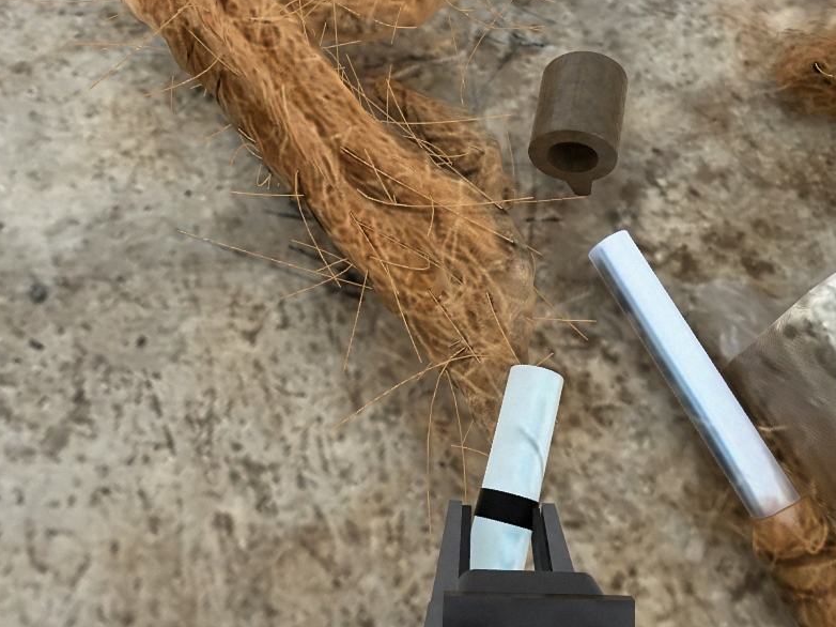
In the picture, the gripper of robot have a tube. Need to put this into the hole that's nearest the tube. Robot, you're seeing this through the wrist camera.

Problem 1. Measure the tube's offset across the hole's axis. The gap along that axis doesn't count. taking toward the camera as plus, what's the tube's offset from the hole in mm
+3.9 mm

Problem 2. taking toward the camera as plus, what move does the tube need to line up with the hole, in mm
-3.9 mm

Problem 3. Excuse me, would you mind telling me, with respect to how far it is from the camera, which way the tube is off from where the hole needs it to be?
Too near the camera

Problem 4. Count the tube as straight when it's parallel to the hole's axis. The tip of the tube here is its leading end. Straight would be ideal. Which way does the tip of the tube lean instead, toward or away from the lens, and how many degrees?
Away from the lens, 3°

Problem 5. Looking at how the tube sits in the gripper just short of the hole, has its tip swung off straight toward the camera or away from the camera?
Its tip has swung 3° away from the camera.

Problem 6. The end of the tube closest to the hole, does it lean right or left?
It leans right.

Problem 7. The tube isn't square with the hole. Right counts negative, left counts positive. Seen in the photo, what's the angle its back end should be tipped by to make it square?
-3°
